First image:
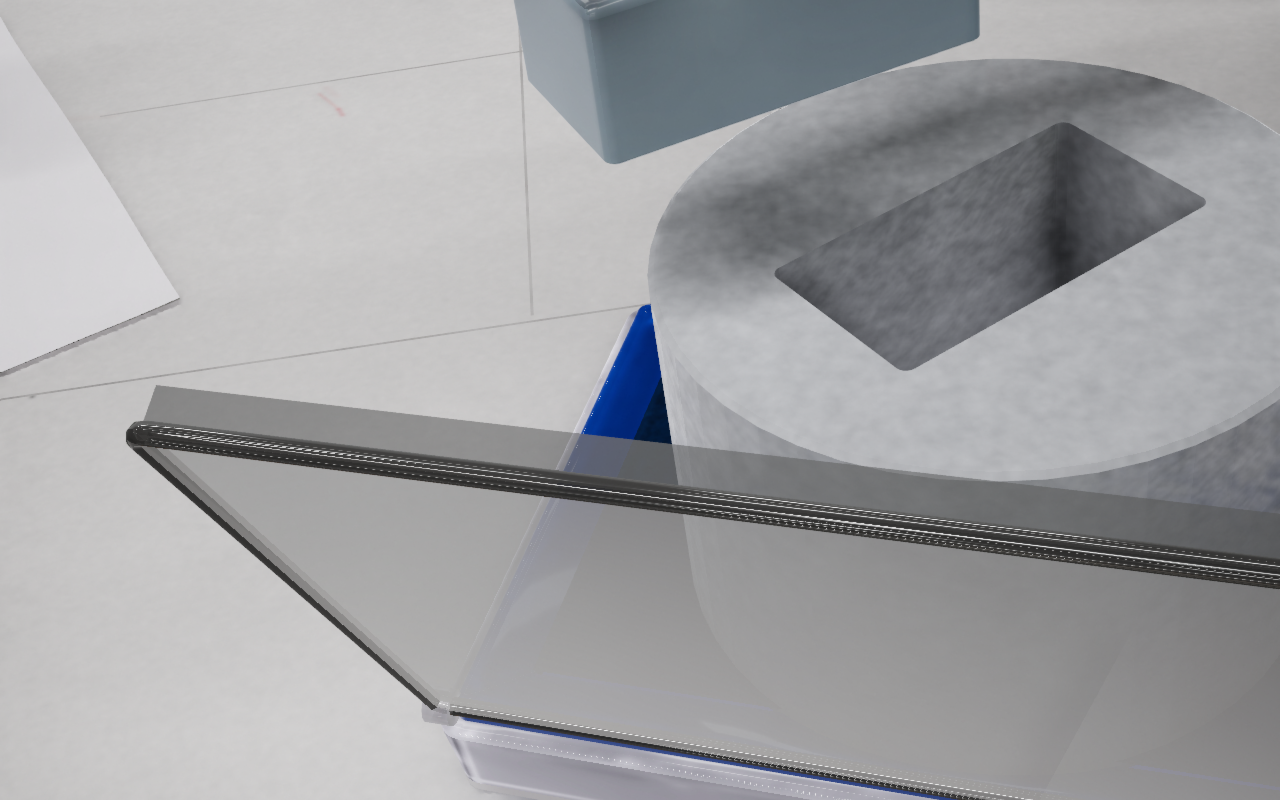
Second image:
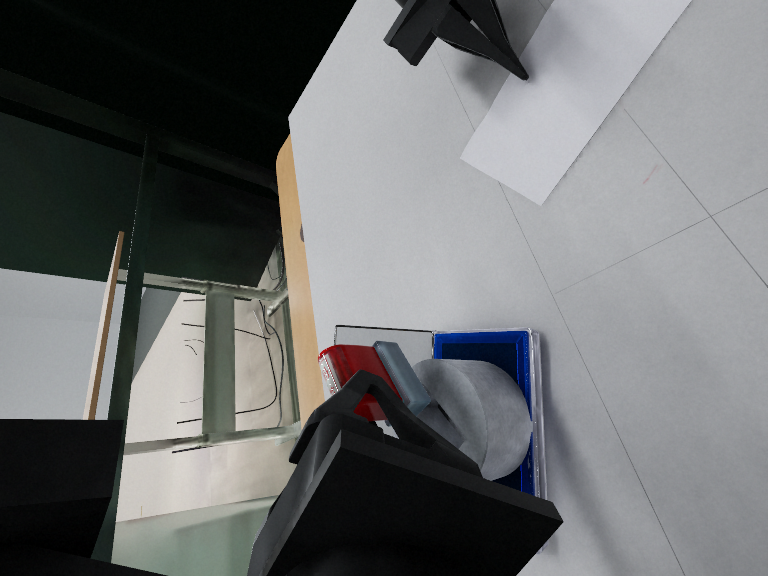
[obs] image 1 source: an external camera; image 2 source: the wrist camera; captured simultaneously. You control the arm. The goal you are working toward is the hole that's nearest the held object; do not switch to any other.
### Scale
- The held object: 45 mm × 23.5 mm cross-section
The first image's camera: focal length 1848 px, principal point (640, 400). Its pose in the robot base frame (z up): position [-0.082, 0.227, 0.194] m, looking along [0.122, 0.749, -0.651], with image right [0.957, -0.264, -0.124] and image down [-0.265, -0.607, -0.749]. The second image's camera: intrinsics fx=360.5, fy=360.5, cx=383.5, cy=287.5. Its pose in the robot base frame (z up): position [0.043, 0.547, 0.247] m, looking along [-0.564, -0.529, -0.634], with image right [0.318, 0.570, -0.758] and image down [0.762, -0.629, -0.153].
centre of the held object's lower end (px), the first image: (751, 59)
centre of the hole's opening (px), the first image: (990, 237)
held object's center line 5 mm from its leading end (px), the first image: (747, 17)
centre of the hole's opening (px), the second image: (433, 422)
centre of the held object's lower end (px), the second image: (402, 381)
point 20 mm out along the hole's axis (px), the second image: (411, 425)
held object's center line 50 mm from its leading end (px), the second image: (336, 381)
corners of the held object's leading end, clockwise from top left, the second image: (396, 341), (432, 400), (408, 425), (377, 365)
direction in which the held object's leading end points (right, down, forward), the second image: [0.73, 0.17, 0.66]
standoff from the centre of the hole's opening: 0.0248 m
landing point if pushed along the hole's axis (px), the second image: (429, 381)
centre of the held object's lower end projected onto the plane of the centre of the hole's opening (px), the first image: (769, 240)

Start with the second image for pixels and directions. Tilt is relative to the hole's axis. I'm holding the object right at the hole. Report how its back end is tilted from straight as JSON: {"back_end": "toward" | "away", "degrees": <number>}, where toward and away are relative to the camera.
{"back_end": "toward", "degrees": 3}

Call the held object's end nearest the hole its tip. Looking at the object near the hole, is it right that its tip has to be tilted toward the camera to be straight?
Yes

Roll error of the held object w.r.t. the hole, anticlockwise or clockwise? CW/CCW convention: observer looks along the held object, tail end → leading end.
clockwise
